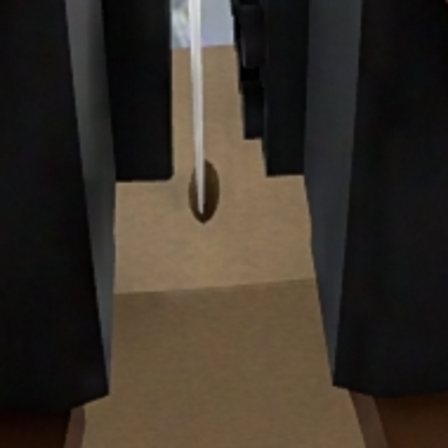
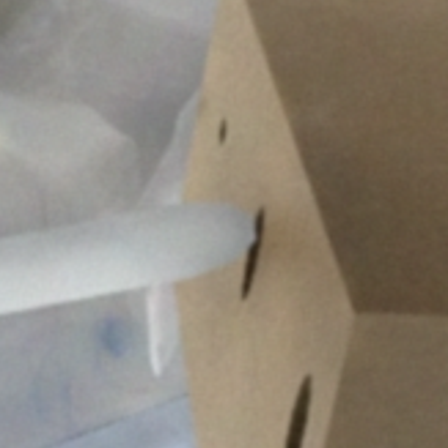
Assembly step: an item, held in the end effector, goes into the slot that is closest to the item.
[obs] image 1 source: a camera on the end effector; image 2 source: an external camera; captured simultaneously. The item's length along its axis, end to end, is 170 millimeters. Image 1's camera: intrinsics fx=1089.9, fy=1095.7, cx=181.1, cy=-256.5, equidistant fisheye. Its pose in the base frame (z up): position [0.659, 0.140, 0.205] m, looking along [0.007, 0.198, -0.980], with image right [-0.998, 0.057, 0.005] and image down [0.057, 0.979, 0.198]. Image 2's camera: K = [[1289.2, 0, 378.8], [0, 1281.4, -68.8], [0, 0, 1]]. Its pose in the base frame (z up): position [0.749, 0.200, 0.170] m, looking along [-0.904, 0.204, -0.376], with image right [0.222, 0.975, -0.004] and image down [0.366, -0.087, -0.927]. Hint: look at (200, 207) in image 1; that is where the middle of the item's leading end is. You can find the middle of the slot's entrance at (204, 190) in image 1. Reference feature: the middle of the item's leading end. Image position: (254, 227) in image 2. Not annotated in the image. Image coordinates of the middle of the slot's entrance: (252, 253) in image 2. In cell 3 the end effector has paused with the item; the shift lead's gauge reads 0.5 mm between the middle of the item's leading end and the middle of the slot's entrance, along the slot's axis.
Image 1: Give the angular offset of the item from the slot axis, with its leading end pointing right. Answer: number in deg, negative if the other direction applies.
-2
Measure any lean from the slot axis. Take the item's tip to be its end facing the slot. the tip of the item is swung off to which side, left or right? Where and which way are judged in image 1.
left
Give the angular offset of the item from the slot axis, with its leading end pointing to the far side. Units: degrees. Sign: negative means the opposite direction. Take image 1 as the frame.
-18
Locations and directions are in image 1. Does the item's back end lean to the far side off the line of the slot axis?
Yes
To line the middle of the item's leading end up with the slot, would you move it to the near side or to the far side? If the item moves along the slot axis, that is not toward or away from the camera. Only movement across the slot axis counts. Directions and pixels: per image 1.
Far side
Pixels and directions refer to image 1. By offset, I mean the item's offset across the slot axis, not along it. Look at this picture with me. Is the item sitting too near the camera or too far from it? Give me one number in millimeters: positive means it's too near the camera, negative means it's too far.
+2.9 mm
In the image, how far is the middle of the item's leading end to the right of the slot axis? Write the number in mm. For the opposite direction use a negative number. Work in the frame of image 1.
-0.5
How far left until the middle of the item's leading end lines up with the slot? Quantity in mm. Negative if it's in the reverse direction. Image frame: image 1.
-0.5
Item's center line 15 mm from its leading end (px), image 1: (197, 82)
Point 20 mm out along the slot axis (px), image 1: (195, 55)
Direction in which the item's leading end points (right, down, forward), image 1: [0.03, 0.99, 0.11]
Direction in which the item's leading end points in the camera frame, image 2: [0.98, -0.16, 0.15]
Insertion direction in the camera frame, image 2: [0.95, 0.12, 0.28]
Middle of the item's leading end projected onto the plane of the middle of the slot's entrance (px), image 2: (259, 227)
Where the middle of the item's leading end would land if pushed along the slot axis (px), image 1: (201, 210)
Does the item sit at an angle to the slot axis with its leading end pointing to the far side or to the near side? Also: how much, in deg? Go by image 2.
12 degrees to the near side
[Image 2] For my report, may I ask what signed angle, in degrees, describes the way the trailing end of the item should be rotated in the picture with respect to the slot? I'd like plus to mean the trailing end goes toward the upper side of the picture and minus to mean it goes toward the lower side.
+14°
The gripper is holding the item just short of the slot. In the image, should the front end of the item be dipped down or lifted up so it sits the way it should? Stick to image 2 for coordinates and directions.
down
